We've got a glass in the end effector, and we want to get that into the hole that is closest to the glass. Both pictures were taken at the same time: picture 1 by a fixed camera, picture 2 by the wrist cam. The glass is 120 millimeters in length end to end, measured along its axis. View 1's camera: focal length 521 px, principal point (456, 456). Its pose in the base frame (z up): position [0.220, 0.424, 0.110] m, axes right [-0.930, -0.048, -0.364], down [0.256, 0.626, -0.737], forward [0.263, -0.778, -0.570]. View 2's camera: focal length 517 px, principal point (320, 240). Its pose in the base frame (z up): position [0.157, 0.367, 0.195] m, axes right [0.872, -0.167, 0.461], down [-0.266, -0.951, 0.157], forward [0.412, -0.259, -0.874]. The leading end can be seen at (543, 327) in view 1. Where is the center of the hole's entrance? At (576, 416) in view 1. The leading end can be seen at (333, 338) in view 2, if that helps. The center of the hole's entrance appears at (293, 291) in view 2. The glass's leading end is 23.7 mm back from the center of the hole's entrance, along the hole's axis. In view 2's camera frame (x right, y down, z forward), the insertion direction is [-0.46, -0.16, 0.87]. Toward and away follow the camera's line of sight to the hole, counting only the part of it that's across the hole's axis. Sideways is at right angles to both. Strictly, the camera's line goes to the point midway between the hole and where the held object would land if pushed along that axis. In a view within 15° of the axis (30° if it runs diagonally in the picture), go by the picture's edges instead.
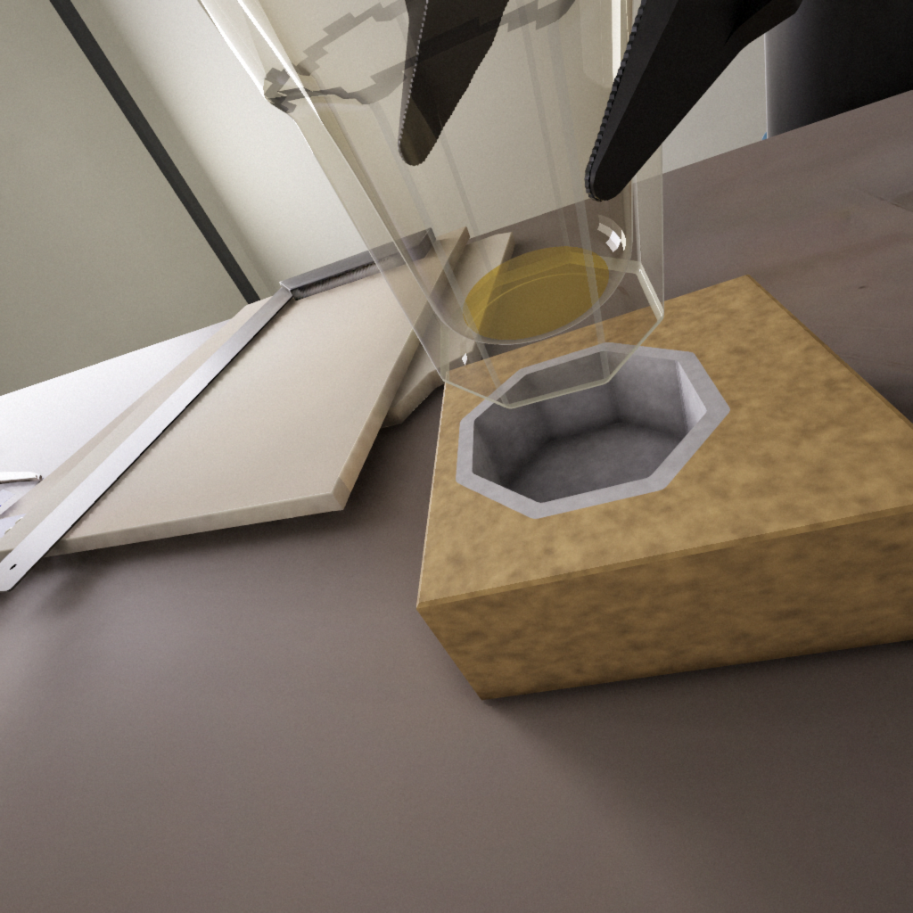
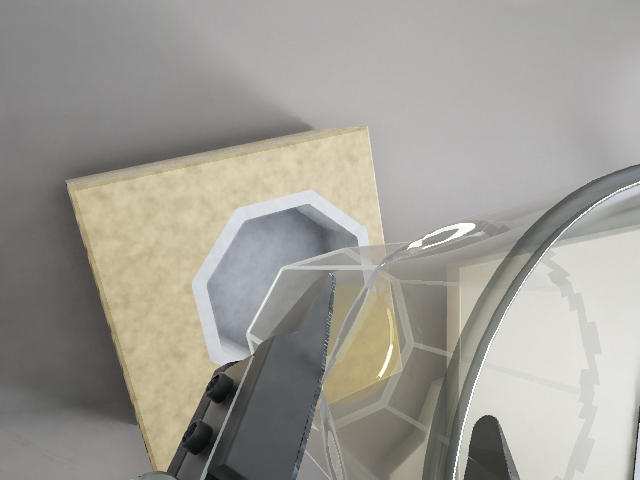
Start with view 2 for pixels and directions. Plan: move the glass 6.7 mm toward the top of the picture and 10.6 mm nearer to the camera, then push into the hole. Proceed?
No. Swing the glass's rear end 6° toward the bottom of the picture and 9° further from the camera, pivoting on its leading end. Then make that move, and slide it straight in.
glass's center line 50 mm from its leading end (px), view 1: (490, 141)
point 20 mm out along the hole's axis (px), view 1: (558, 357)
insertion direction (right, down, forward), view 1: [0.36, 0.74, 0.57]
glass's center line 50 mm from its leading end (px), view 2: (413, 368)
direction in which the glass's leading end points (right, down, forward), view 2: [-0.40, 0.01, 0.92]
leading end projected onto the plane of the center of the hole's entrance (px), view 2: (303, 318)
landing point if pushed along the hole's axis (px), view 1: (563, 395)
